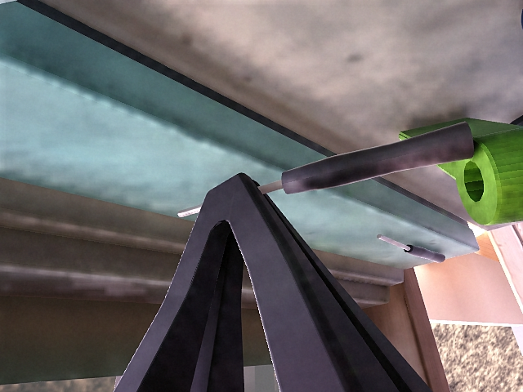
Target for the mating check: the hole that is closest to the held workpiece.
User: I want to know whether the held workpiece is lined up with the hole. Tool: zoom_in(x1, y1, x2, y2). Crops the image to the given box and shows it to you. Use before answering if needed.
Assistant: zoom_in(303, 10, 523, 230)
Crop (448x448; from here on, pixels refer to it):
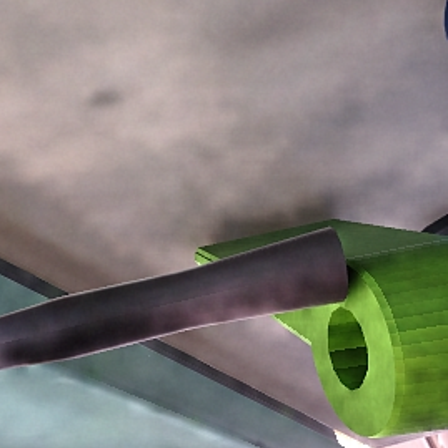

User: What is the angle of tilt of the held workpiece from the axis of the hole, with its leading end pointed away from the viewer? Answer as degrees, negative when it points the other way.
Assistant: -10

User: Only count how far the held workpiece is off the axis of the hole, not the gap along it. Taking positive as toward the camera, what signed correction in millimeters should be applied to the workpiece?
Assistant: -3.1 mm

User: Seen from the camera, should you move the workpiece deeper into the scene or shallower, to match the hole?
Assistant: Deeper
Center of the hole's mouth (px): x=346, y=349
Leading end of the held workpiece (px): x=336, y=264
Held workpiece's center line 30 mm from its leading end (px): x=34, y=325
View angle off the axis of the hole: 69°
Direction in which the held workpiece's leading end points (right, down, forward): [0.89, -0.16, -0.43]

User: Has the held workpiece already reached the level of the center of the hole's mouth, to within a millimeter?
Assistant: Yes
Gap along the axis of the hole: 0.7 mm
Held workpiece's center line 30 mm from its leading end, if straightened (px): x=27, y=324
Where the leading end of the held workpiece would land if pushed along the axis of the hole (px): x=344, y=262
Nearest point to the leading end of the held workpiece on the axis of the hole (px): x=338, y=350
